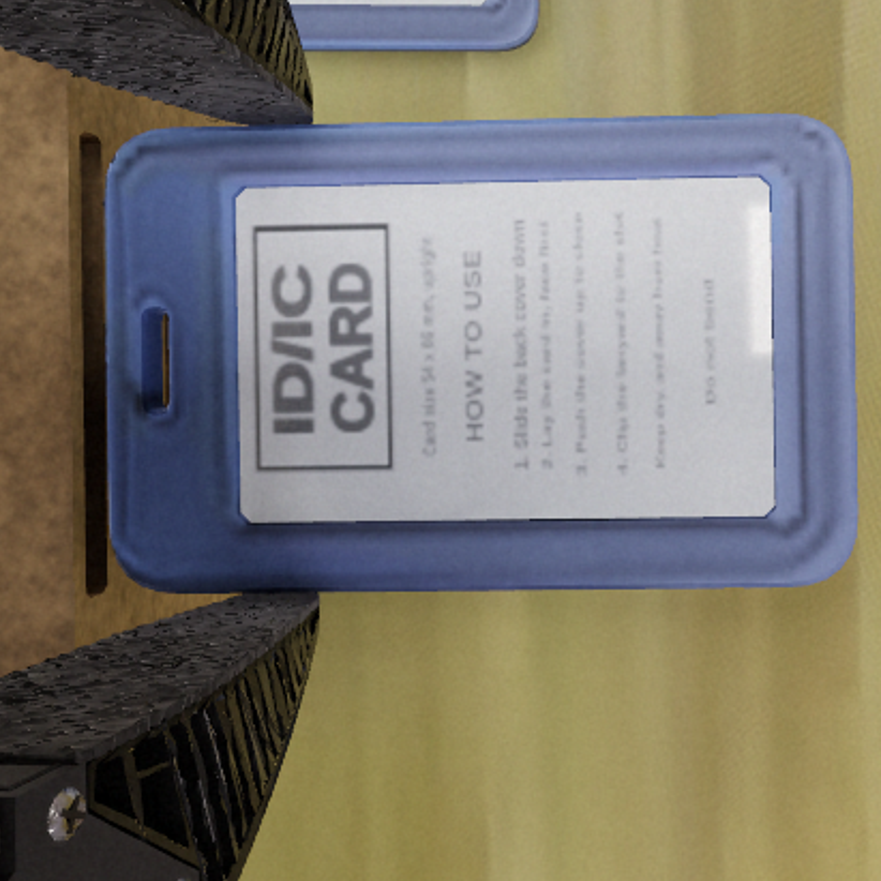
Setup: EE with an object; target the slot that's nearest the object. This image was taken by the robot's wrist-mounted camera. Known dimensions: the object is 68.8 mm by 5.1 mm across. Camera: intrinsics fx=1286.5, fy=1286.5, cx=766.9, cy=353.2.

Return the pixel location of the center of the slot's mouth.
[93, 364]
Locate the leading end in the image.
[111, 361]
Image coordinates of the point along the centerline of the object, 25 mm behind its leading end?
[277, 358]
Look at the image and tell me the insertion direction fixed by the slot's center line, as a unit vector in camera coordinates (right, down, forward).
[-1.00, 0.01, -0.08]
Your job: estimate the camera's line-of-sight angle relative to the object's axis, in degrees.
61
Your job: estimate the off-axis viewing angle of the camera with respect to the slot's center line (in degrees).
67
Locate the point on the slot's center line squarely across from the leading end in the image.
[132, 364]
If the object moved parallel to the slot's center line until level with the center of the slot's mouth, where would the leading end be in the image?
[71, 362]
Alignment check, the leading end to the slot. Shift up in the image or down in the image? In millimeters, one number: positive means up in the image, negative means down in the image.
0
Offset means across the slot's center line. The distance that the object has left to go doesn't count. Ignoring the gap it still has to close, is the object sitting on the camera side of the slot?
Yes
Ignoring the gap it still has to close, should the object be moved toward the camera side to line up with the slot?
No
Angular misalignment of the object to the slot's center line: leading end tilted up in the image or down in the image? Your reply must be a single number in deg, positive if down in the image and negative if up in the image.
0
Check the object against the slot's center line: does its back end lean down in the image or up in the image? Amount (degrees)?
0 deg
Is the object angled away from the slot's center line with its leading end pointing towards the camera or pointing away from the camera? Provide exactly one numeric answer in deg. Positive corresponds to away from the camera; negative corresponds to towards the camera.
7
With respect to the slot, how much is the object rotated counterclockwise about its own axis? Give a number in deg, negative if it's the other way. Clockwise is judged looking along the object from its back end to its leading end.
0
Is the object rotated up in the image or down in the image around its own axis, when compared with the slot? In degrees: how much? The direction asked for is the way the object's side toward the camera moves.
0 deg
